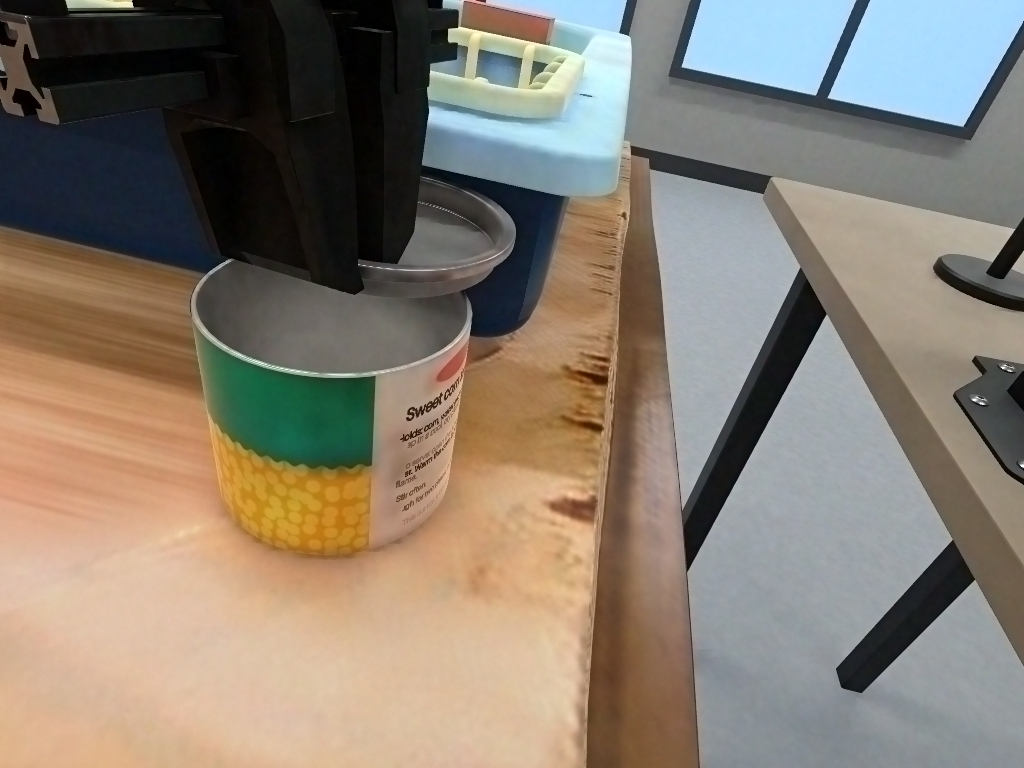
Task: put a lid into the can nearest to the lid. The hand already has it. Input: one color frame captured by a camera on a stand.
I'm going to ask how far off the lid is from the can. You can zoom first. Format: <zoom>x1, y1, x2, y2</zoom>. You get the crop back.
<zoom>110, 0, 730, 620</zoom>
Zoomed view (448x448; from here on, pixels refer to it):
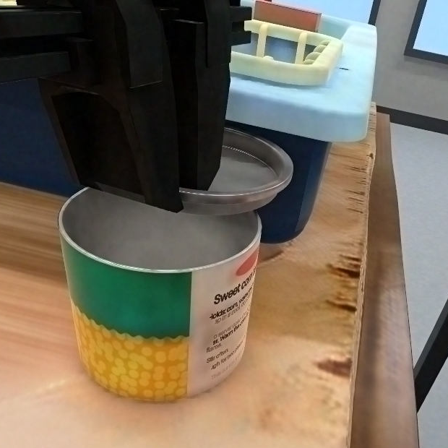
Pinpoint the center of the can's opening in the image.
(165, 214)
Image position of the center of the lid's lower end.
(201, 176)
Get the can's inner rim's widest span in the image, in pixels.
196 px
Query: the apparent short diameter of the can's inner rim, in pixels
93 px
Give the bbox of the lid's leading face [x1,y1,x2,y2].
[117, 145, 278, 215]
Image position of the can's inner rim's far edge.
(169, 175)
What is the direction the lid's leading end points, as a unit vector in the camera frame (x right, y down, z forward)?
[-0.17, 0.79, 0.59]
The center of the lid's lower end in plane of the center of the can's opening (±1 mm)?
No
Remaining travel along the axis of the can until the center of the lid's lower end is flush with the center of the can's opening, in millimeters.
4.6 mm
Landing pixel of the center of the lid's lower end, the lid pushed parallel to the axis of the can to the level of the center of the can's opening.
(201, 188)
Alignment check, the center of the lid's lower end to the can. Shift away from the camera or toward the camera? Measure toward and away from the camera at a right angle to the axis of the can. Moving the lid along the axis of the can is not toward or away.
Toward
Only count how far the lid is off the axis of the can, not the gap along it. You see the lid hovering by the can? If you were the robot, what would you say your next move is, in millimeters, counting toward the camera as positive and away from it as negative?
+20.5 mm
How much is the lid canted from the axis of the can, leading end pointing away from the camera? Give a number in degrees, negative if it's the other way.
+1
